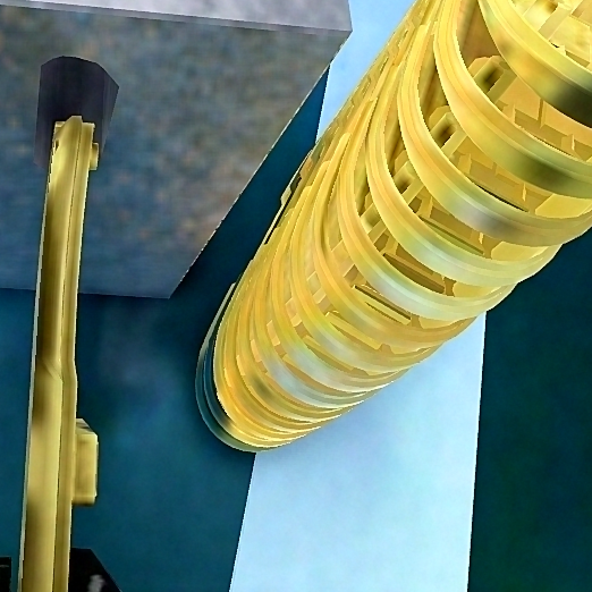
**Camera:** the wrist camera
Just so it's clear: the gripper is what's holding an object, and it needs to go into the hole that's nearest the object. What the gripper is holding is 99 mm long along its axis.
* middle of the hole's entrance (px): (73, 122)
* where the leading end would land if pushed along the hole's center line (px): (73, 112)
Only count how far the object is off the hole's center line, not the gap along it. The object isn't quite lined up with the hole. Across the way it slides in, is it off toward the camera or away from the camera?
toward
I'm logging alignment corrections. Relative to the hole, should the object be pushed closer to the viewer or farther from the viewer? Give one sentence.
It should be pushed farther from the viewer.
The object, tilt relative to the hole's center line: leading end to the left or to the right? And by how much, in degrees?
0°
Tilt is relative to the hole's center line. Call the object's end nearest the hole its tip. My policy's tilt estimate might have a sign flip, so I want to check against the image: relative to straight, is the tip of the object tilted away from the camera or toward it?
The tip is tilted toward the camera.
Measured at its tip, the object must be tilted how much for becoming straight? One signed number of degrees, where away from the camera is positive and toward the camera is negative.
+12°
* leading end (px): (73, 124)
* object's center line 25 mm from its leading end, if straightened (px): (63, 287)
